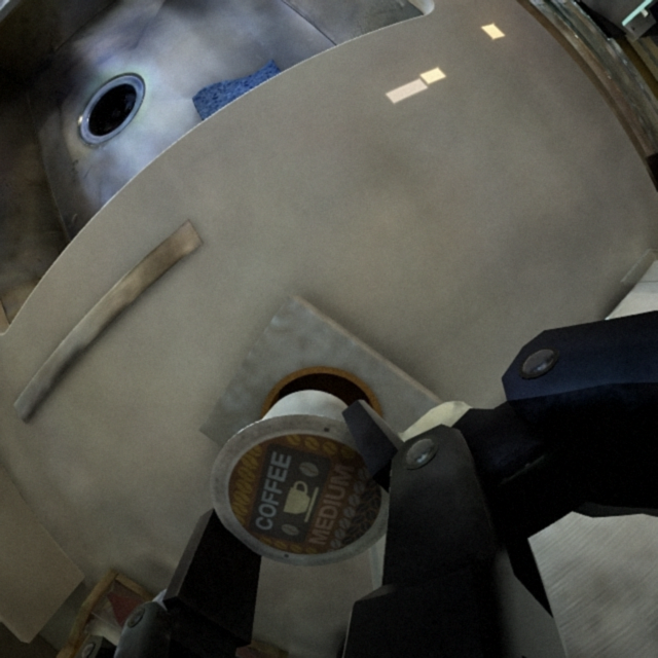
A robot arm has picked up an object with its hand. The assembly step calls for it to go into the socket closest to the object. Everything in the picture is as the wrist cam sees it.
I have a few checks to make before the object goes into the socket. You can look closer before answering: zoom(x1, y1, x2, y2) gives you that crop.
zoom(180, 320, 440, 580)
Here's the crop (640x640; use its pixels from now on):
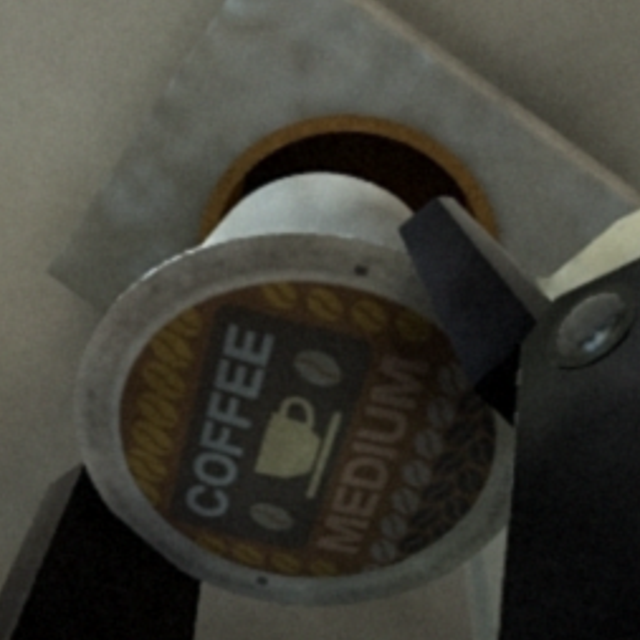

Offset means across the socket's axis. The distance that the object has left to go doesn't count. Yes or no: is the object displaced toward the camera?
No

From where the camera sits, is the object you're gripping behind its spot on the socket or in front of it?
Behind

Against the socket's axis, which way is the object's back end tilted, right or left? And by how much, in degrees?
right, 1 deg

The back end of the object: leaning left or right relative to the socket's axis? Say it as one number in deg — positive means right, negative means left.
1

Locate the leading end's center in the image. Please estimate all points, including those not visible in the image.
(322, 282)

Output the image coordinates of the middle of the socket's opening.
(347, 262)

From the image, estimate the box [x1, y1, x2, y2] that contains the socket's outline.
[214, 132, 483, 378]

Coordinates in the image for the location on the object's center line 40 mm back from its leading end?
(307, 425)

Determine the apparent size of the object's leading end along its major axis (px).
234 px

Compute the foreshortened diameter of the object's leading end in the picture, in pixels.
209 px

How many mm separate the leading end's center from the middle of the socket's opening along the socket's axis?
3.0 mm

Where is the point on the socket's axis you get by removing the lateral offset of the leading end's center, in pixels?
(347, 269)

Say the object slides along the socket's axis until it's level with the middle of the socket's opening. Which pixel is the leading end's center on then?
(324, 274)

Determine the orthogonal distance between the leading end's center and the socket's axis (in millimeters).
4.4 mm
